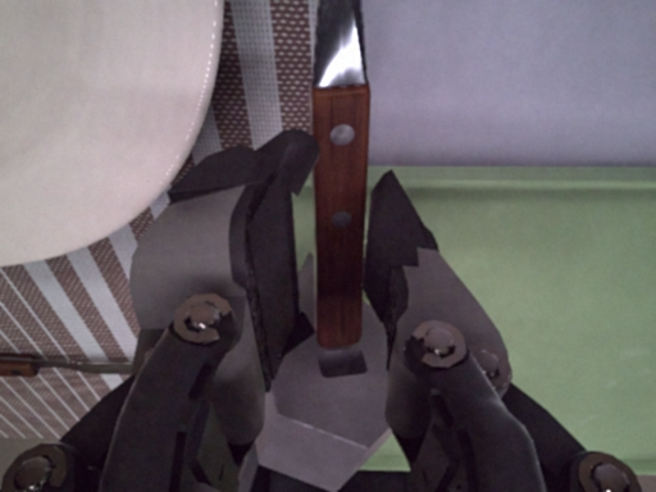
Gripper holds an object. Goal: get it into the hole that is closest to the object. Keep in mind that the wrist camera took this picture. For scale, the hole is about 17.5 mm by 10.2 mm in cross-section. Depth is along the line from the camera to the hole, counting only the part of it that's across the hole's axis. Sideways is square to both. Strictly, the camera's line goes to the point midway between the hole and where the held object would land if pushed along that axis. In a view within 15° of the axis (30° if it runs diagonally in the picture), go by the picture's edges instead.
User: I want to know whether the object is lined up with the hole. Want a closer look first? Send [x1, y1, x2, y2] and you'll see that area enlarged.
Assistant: [250, 220, 440, 410]
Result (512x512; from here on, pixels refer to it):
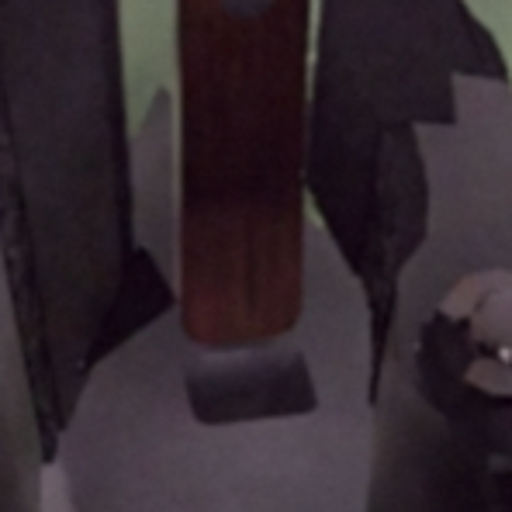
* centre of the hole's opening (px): [249, 384]
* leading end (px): [238, 318]
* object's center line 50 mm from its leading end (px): [239, 52]
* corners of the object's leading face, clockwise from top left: [184, 298], [282, 285], [294, 338], [192, 351]
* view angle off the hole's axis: 33°
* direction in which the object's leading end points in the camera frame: [0.01, 0.69, 0.72]
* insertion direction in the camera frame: [-0.23, 0.67, 0.71]
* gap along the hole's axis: 4 mm
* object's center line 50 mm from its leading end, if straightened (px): [352, 65]
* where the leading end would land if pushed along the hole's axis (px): [230, 335]
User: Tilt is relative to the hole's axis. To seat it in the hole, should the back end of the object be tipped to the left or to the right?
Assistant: right
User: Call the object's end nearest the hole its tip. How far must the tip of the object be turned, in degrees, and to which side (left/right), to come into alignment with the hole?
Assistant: 13 degrees, left
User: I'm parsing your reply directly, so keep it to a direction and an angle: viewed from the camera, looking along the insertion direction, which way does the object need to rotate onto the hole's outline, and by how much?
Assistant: counterclockwise 7°
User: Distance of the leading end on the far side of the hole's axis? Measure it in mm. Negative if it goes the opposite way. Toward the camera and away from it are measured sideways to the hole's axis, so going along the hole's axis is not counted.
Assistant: 6
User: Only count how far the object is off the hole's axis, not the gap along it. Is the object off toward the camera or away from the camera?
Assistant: away from the camera
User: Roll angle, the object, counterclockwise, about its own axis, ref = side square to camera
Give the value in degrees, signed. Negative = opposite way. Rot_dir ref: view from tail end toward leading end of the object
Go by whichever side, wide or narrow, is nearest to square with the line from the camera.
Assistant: 9
